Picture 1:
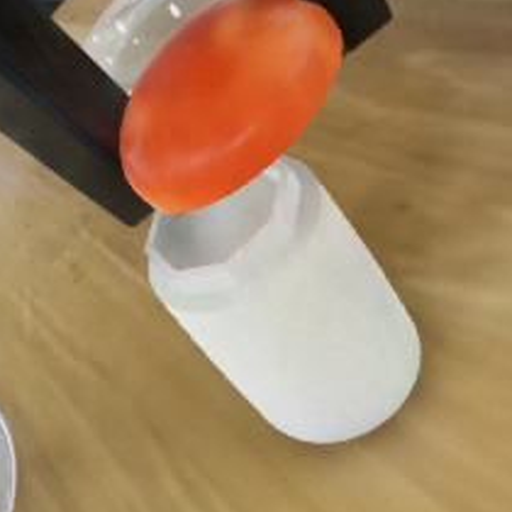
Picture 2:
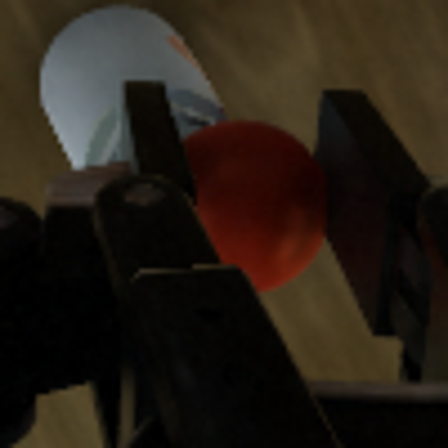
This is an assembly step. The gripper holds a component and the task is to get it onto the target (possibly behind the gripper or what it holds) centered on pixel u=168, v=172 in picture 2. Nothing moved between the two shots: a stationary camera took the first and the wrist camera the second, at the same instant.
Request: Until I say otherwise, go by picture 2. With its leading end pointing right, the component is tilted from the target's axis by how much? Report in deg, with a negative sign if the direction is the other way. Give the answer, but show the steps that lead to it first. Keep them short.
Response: Leading end at (238, 201)
10 mm back along its center line: (250, 226)
If it were straight, that would be at (258, 230)
The difference has a component of 8.3 px left
At about 6.1 px/mm, that's 8.3 / 6.1 = 1.4 mm
Its back end leans asin(1.4 / 10) = 8° that way, so its leading end points right
Answer: 8
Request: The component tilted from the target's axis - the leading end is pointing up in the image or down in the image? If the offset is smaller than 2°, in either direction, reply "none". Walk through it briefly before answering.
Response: Leading end at (238, 201)
10 mm back along its center line: (250, 226)
If it were straight, that would be at (258, 230)
The difference has a component of 4.5 px up in the image
At about 5.78 px/mm, that's 4.5 / 5.78 = 0.8 mm
Its back end leans asin(0.8 / 10) = 5° that way, so its leading end points down in the image
Answer: down
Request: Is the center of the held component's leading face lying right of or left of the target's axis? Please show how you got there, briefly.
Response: Leading end at (238, 201), target at (168, 172)
Gap along the axis ≈ 11.4 mm
Pushed straight on, it lands at (218, 172)
Its miss has a component of 50.4 px right
Scale that way ≈ 5.46 px/mm
Offset = 50.4 / 5.46 = 9.2 mm
Answer: right
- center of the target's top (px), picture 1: (212, 211)
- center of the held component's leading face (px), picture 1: (232, 115)
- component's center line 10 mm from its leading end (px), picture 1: (179, 52)
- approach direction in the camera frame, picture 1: [0.54, 0.47, 0.70]
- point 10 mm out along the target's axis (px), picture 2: (183, 197)
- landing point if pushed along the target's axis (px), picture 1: (272, 178)
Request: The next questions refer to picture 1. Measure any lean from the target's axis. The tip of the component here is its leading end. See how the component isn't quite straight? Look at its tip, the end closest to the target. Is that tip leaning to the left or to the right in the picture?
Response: Right
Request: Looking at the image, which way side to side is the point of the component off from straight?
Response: Right
